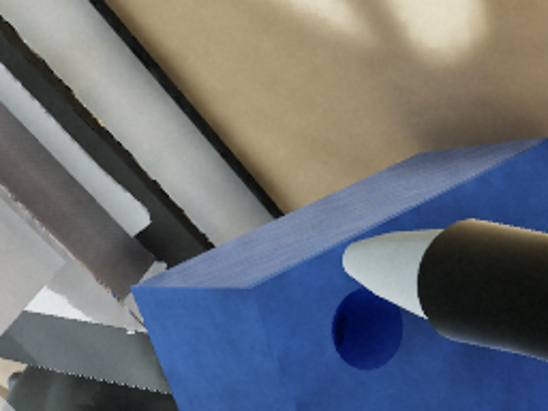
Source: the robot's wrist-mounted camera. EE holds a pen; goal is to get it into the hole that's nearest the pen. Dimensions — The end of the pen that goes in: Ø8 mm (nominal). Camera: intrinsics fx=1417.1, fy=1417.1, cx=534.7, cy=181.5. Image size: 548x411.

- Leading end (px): (357, 259)
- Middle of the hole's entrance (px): (368, 328)
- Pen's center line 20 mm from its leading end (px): (481, 283)
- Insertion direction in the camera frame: [-0.63, 0.06, 0.77]
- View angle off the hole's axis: 33°
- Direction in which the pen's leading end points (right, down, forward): [-0.66, -0.07, 0.75]
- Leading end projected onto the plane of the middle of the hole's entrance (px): (344, 259)
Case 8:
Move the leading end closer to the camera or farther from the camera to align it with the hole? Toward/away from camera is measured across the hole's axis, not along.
Farther
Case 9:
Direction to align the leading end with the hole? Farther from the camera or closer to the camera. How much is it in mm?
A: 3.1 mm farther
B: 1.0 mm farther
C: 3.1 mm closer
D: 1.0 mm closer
A
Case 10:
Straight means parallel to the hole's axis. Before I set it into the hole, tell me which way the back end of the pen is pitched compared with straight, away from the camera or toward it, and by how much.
Away from the camera by 3°
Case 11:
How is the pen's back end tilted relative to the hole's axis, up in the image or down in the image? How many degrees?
Down, 7°
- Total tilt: 7°
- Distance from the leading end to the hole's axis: 7.8 mm
